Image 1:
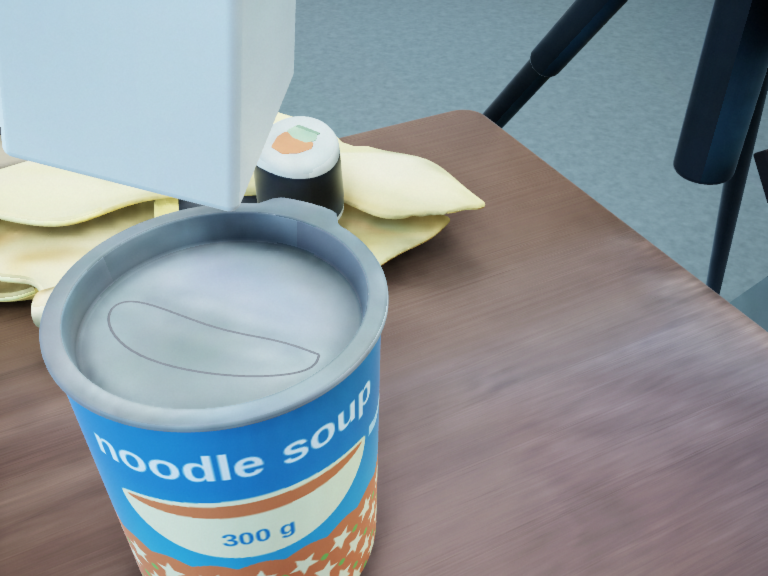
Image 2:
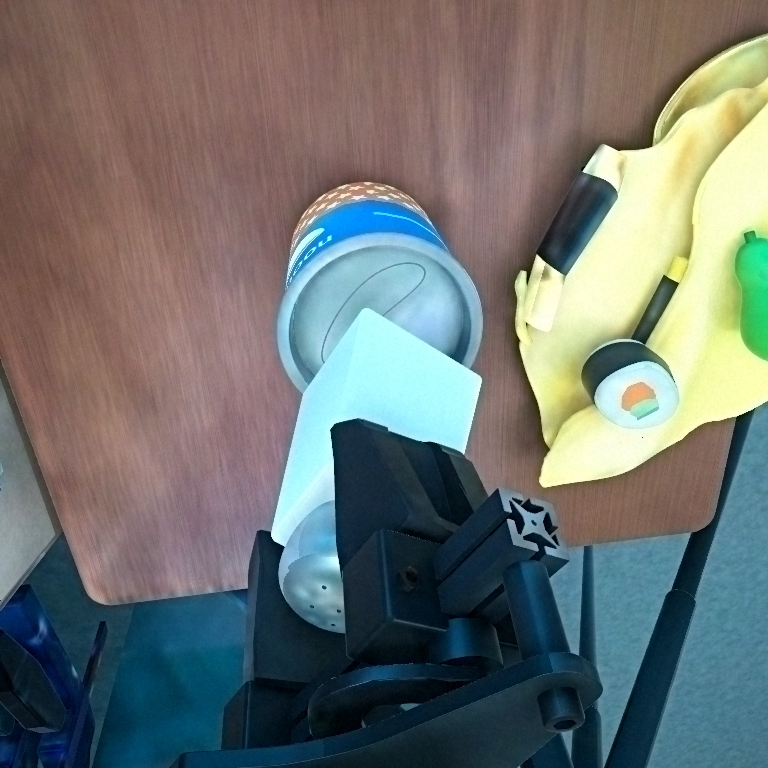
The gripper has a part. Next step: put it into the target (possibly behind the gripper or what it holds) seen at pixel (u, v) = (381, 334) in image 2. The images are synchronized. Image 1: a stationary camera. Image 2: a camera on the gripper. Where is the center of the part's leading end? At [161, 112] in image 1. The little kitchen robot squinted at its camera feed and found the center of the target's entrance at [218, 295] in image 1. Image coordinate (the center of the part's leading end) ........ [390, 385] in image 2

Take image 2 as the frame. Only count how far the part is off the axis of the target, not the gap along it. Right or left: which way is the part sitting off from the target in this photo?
left
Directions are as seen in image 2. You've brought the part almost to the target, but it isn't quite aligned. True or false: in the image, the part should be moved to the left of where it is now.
False
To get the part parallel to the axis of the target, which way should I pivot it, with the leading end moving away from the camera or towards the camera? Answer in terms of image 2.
Away
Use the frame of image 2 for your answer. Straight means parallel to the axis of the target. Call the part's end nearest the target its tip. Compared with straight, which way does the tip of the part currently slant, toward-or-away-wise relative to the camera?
Toward the camera
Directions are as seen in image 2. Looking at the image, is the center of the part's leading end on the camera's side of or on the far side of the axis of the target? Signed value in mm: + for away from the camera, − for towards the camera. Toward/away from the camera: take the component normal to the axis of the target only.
-4.2
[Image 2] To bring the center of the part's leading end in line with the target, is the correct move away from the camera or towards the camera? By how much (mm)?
Away, 4.2 mm
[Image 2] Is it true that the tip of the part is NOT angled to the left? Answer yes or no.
yes
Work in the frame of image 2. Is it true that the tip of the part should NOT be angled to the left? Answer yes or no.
no
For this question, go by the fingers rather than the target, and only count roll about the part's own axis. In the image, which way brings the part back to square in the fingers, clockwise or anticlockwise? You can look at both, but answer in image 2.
anticlockwise
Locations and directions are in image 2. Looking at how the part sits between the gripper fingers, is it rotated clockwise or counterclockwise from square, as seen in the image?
Clockwise
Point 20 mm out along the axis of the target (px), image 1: [202, 209]
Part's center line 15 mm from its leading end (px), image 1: [159, 30]
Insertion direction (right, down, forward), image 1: [0.01, 0.77, 0.63]
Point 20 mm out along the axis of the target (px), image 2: [388, 362]
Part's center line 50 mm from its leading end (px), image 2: [359, 518]
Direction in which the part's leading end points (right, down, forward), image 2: [0.14, -0.56, 0.81]
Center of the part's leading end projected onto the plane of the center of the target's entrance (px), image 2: [375, 323]
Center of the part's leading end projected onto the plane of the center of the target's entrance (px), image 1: [200, 306]
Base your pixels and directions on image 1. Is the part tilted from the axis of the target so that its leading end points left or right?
Left
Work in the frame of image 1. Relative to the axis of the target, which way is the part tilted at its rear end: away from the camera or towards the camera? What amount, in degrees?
Towards, 14 deg
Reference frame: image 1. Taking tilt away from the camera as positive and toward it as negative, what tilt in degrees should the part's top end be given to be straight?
+14°
